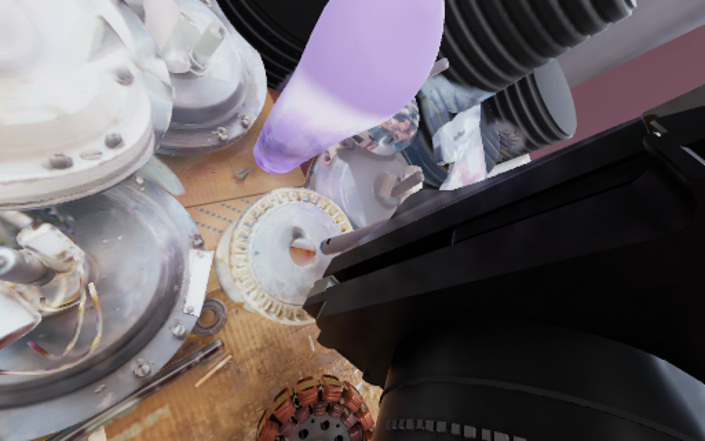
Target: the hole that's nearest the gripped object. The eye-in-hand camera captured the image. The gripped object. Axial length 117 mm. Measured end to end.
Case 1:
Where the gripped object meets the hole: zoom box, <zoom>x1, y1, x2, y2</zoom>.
<zoom>240, 170, 380, 310</zoom>
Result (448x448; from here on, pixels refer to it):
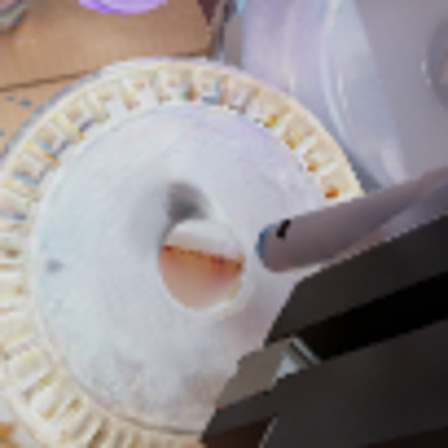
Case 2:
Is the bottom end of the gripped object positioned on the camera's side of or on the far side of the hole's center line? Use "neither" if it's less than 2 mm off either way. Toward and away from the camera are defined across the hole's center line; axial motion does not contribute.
far side
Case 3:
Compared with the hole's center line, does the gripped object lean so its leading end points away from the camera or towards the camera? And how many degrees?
0°
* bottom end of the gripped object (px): (278, 248)
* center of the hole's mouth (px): (203, 264)
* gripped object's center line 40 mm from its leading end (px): (362, 226)
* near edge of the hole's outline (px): (160, 274)
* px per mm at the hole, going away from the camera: 3.2
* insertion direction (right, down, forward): [-0.56, 0.20, 0.80]
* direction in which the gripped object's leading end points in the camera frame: [-0.56, 0.21, 0.80]
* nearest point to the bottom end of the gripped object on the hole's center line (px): (254, 251)
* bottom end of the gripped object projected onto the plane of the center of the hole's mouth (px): (227, 260)
